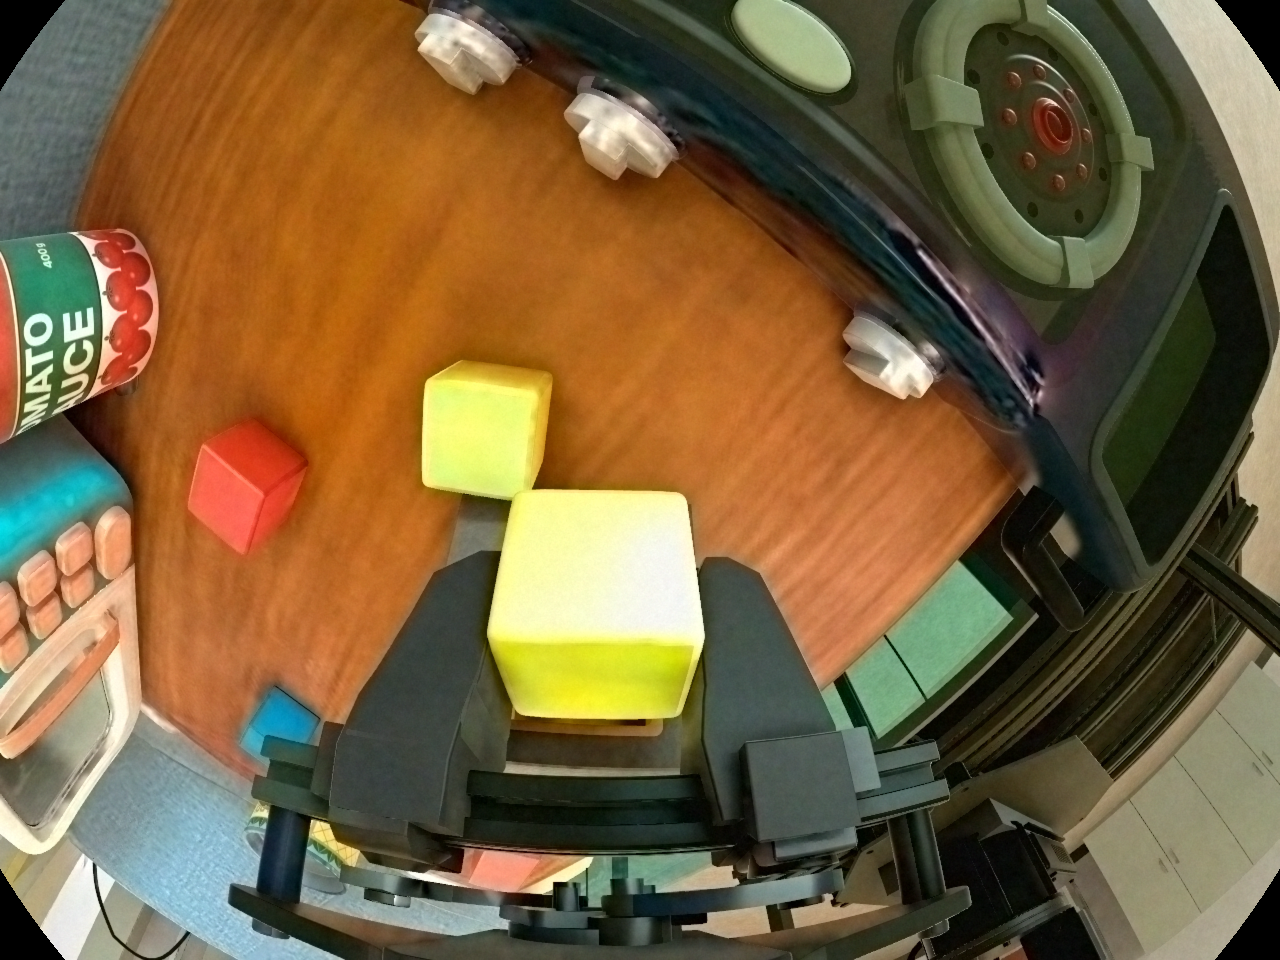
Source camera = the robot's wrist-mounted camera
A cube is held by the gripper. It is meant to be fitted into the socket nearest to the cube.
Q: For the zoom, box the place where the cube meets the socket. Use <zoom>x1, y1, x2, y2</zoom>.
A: <zoom>440, 570, 830, 960</zoom>
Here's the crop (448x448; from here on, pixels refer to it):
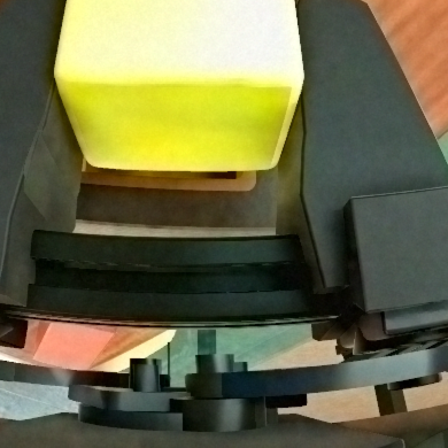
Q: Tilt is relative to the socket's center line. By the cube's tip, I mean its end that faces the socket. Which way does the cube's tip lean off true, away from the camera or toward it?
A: Toward
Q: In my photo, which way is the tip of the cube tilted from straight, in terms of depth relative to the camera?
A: Toward the camera
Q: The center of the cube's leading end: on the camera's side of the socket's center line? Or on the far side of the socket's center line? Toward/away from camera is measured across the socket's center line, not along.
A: Camera's side
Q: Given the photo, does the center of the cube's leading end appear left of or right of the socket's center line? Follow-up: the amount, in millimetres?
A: 4.3 mm right
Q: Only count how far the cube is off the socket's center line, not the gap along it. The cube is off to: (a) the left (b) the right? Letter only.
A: b
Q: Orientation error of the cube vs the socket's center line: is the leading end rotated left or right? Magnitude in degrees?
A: 0°
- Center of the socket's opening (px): (159, 98)
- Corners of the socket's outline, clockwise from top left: (87, 22), (241, 29), (243, 179), (68, 170)
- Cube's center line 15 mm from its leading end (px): (181, 43)
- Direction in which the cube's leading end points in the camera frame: [-0.04, 0.75, 0.67]
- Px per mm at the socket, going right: 5.1
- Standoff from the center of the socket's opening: 18.1 mm
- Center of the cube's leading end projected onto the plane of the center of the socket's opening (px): (183, 126)
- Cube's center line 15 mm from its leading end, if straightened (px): (182, 55)
